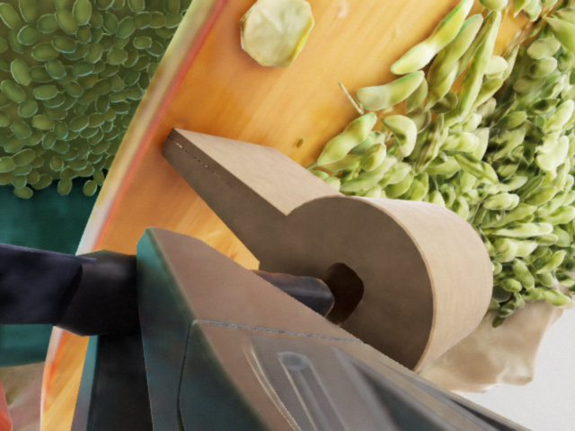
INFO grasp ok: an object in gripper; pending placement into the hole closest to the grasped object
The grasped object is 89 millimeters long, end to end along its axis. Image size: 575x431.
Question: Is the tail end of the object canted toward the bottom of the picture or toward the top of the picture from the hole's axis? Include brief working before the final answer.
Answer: Leading end at [321, 307]
50 mm back along its center line: [132, 293]
If it were straight, that would be at [155, 356]
The difference has a component of 68.4 px toward the top of the picture
At about 6.26 px/mm, that's 68.4 / 6.26 = 10.9 mm
Its tail end leans asin(10.9 / 50) = 13° that way, so its leading end points toward the bottom of the picture
Answer: Up

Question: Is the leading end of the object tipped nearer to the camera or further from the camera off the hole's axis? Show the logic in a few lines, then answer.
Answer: If it were straight, the object would be seen about 33° from end-on
It's seen about 39° from end-on
Its tail end leans 39 - 33 = 6° further from the camera, so its leading end points nearer to the camera
Answer: Nearer

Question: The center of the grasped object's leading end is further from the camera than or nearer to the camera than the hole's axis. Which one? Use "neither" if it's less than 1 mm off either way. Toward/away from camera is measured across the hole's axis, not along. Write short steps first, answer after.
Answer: Leading end at [321, 307], hole at [334, 296]
Gap along the axis ≈ 2.5 mm
Pushed straight in, it lands at [327, 306]
Its miss has a component of 9.6 px further from the camera
Scale that way ≈ 3.5 px/mm
Offset = 9.6 / 3.5 = 2.7 mm
Answer: Further
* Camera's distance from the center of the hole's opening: 11.9 cm
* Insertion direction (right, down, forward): [0.58, 0.00, 0.82]
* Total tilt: 14°
